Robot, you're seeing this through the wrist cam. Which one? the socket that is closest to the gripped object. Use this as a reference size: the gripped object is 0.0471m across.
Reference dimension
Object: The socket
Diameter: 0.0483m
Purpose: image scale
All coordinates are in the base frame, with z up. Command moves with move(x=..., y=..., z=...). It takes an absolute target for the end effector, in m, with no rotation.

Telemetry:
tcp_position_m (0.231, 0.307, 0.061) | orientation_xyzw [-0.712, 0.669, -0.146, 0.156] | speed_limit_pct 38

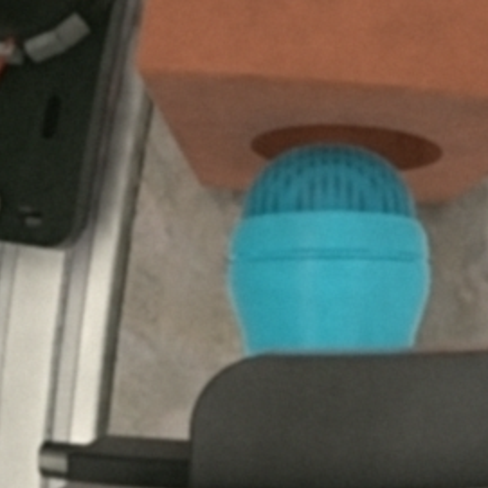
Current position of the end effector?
(0.231, 0.307, 0.061)

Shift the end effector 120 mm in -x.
move(x=0.111, y=0.307, z=0.061)
